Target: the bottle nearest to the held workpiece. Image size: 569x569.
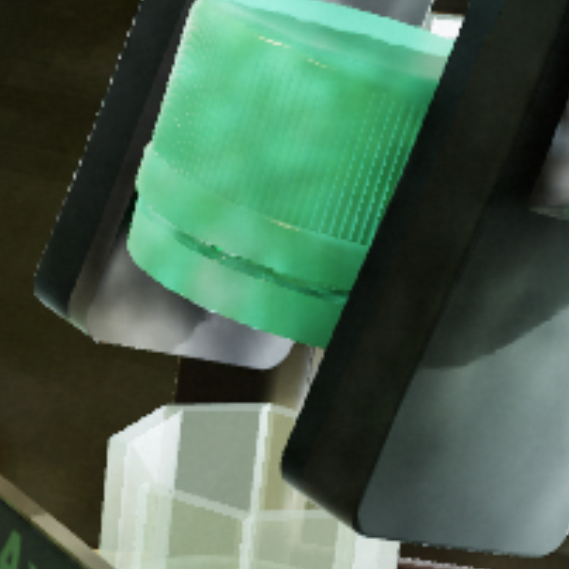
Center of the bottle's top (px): [257, 458]
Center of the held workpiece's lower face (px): [299, 291]
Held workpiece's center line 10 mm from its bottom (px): [341, 156]
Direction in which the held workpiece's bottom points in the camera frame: [-0.26, 0.93, 0.27]
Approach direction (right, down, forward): [-0.07, 0.94, 0.33]
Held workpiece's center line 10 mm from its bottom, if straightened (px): [315, 154]
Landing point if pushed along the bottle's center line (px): [282, 440]
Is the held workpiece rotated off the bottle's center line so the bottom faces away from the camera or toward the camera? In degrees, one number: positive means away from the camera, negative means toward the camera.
-4.1
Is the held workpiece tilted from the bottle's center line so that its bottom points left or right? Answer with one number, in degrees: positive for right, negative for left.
-10.1
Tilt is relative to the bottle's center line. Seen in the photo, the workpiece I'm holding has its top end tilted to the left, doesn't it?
No
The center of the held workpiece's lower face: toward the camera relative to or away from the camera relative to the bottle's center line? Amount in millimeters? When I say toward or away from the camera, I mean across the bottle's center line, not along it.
3.7 mm away
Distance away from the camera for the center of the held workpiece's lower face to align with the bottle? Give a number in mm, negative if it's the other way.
-3.7
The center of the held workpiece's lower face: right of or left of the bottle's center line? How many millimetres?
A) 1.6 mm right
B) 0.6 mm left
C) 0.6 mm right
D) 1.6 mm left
A
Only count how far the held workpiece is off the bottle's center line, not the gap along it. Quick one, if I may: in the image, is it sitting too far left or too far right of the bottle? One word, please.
right
